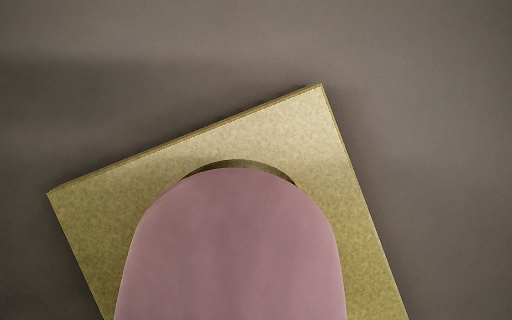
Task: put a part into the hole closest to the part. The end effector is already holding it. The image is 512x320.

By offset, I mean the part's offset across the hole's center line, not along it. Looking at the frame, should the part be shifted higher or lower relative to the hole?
Lower

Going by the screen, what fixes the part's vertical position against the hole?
Bring it lower

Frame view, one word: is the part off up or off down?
up

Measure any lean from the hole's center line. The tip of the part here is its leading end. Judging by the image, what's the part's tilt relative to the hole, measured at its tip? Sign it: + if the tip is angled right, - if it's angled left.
5.5°

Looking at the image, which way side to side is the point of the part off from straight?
Right

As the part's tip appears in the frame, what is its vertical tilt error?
Tip tilted up

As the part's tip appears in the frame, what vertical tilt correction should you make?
Tip tilted down

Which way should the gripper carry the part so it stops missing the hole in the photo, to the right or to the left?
It should carry it to the right.

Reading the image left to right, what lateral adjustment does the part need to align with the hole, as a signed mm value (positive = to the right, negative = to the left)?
+4.3 mm
